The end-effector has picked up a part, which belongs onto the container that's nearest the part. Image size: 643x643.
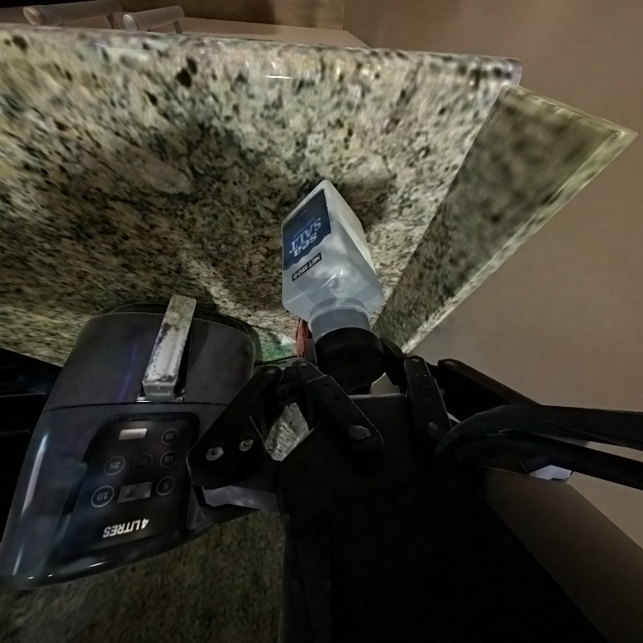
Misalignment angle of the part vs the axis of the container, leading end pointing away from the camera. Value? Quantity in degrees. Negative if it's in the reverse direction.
16
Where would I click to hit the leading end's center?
(346, 351)
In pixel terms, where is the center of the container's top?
(342, 341)
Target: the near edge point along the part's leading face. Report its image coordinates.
(342, 327)
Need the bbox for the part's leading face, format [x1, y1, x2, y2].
[312, 326, 380, 370]
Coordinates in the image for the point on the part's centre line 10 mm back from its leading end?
(348, 361)
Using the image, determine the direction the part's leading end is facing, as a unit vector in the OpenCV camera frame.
[-0.06, -0.68, 0.73]
